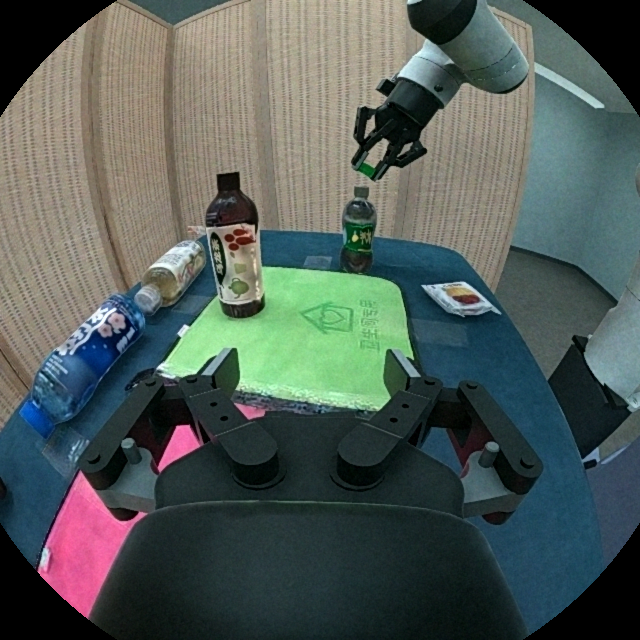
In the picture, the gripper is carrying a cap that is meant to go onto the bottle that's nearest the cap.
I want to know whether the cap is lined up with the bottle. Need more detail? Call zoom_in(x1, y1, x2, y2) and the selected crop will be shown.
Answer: zoom_in(290, 130, 390, 230)
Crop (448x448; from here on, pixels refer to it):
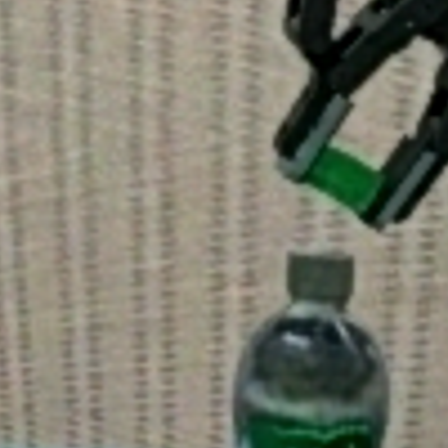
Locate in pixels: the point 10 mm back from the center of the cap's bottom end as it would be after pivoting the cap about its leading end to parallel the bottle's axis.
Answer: [328, 169]
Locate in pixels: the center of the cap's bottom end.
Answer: [326, 195]
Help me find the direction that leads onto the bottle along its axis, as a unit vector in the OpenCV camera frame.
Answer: [-0.02, 0.81, 0.59]
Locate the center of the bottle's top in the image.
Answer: [321, 253]
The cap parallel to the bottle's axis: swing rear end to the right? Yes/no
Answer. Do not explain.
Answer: no
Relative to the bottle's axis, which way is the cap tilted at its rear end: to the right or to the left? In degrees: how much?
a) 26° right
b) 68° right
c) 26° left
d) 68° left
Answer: a
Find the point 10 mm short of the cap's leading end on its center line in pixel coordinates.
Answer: [340, 173]
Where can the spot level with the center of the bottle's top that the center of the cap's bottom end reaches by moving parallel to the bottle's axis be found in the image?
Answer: [323, 253]
